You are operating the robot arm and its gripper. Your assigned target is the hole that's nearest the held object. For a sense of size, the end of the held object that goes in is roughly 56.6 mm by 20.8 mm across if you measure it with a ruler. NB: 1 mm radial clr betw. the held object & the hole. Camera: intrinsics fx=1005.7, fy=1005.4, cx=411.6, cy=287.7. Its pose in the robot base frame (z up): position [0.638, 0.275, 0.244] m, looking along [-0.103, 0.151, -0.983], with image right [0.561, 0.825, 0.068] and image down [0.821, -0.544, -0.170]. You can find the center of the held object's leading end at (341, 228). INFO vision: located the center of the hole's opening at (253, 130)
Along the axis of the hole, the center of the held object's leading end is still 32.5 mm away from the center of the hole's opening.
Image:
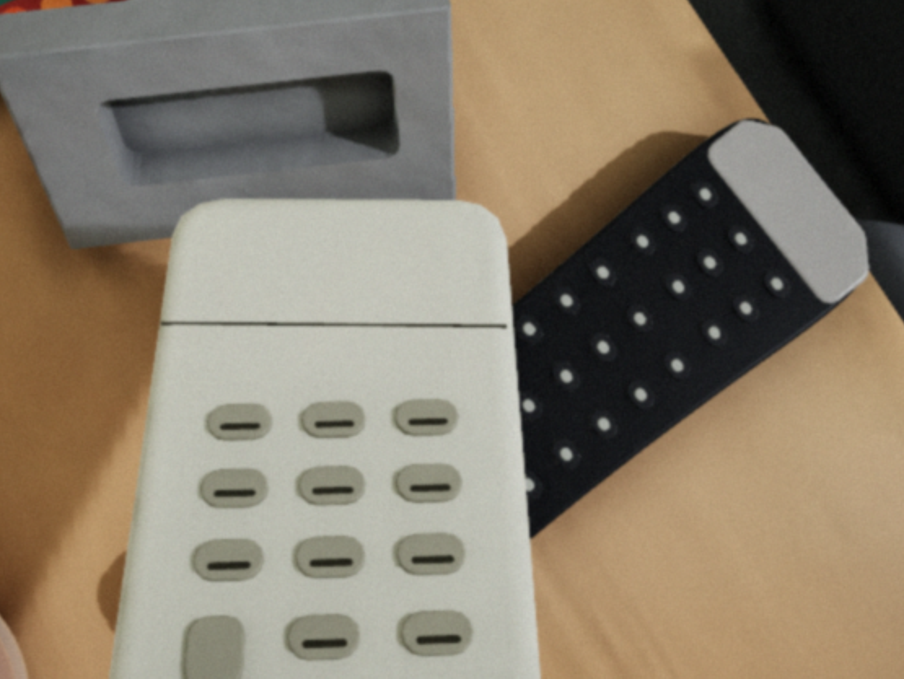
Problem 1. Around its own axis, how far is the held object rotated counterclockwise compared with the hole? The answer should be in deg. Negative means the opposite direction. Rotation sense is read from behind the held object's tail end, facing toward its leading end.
-4
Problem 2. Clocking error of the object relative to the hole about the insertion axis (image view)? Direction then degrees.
CW 4 deg
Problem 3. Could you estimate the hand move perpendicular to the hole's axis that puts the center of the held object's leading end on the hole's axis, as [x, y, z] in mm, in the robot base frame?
[-6.2, -14.5, -2.7]
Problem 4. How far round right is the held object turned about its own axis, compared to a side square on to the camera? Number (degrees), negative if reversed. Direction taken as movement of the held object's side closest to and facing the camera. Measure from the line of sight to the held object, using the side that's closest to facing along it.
-3
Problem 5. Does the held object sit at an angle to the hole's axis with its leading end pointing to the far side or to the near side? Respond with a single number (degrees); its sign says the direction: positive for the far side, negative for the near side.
-8
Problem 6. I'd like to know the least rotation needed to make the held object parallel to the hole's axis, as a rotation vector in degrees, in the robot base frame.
[-6, -5, 4]
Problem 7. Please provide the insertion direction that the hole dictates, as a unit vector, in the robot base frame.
[-0.75, 0.41, -0.52]
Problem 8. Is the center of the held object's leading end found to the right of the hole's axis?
Yes
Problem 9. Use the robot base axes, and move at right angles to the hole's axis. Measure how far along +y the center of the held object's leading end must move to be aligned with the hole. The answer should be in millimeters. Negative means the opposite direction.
-15
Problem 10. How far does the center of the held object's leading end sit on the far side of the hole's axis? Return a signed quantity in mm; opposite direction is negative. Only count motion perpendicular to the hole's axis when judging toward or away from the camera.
-4
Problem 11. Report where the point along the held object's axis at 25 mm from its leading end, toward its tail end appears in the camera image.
(338, 348)
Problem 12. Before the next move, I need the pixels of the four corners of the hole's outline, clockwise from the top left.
(92, 102), (394, 68), (401, 156), (123, 188)
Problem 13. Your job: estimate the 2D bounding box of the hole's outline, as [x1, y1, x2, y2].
[92, 68, 401, 188]
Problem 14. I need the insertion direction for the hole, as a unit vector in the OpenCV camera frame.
[-0.11, -0.75, 0.65]
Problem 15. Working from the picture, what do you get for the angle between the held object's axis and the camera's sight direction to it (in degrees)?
53
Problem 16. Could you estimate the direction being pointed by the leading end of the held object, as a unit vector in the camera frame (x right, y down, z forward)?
[-0.02, -0.83, 0.56]
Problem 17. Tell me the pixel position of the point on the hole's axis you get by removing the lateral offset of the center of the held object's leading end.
(255, 246)
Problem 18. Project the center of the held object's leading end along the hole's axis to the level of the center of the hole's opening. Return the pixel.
(330, 113)
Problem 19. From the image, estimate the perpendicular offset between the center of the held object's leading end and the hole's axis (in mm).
16
